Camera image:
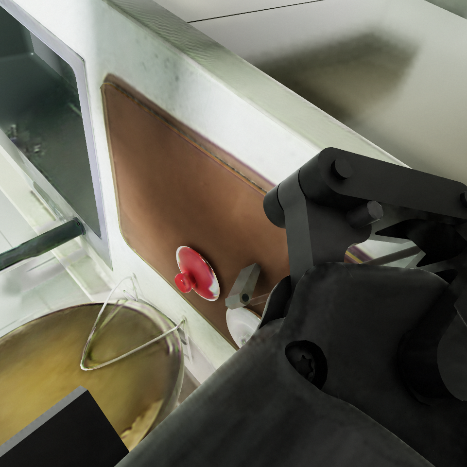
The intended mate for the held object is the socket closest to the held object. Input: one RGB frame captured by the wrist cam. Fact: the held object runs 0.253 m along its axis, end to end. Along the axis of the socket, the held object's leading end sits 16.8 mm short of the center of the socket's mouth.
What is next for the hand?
Shift the held object 6 mm up in the image and 5 mm away from the camera. Then guide it straight in.
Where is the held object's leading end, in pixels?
[251, 302]
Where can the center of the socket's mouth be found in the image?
[245, 297]
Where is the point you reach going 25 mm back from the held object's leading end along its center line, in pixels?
[266, 297]
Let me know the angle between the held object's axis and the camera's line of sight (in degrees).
31
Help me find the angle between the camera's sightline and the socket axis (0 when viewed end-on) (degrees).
30
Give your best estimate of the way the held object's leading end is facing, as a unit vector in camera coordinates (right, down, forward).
[-0.48, 0.34, 0.81]
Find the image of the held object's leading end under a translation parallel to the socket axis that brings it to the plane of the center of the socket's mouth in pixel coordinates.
[242, 305]
